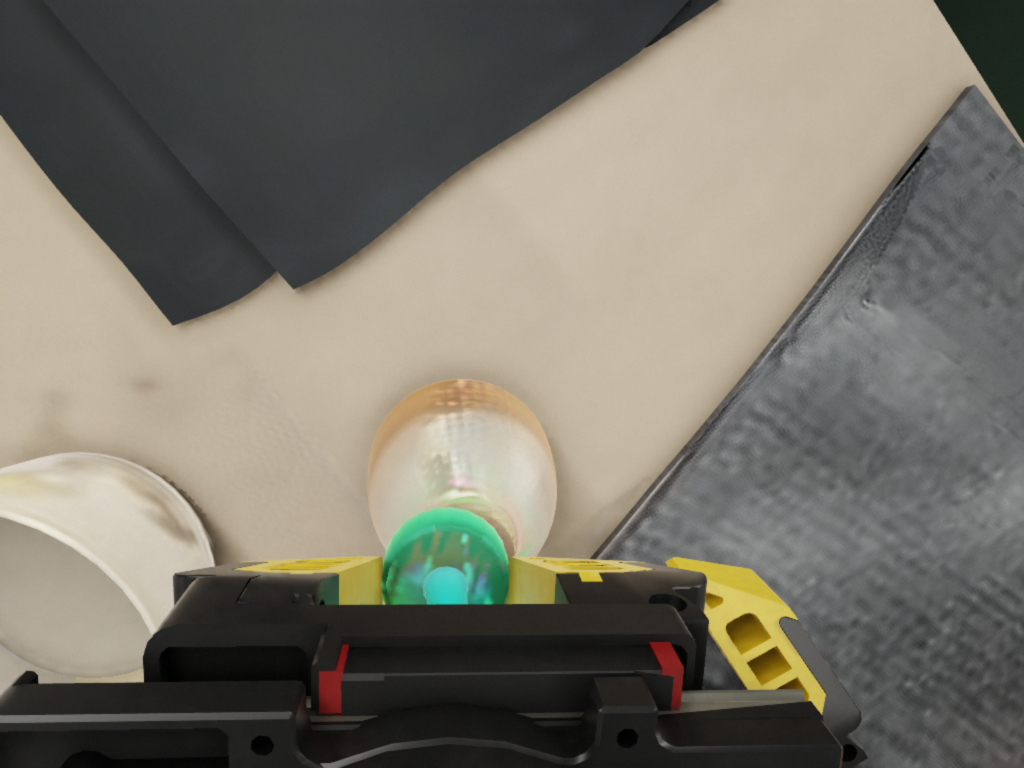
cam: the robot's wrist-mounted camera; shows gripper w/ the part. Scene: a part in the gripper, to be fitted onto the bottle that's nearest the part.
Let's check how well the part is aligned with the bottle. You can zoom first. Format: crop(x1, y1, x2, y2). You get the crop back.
crop(340, 440, 580, 680)
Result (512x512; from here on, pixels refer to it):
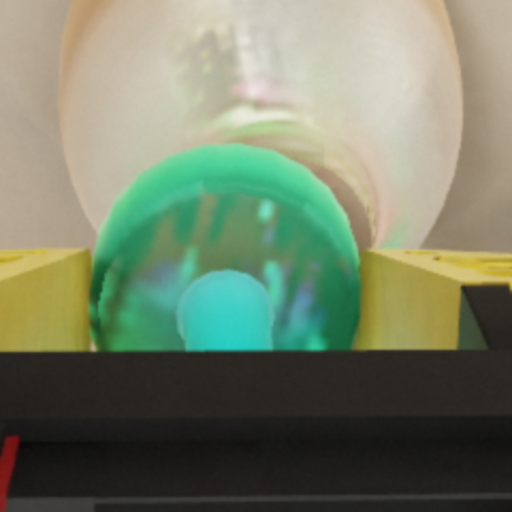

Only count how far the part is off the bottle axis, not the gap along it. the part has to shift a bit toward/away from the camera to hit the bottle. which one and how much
away, 2.9 mm

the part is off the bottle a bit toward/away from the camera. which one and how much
toward, 2.9 mm

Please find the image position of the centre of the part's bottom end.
(225, 266)

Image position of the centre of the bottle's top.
(278, 246)

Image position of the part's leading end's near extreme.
(213, 141)

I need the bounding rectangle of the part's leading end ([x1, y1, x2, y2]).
[92, 141, 356, 388]

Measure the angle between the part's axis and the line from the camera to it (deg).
24

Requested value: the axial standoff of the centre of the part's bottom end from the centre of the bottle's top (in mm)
10.7

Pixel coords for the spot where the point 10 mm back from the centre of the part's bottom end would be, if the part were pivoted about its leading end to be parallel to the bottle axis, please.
(227, 303)

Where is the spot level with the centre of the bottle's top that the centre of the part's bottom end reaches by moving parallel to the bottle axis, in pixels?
(223, 231)

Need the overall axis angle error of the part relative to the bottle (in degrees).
1
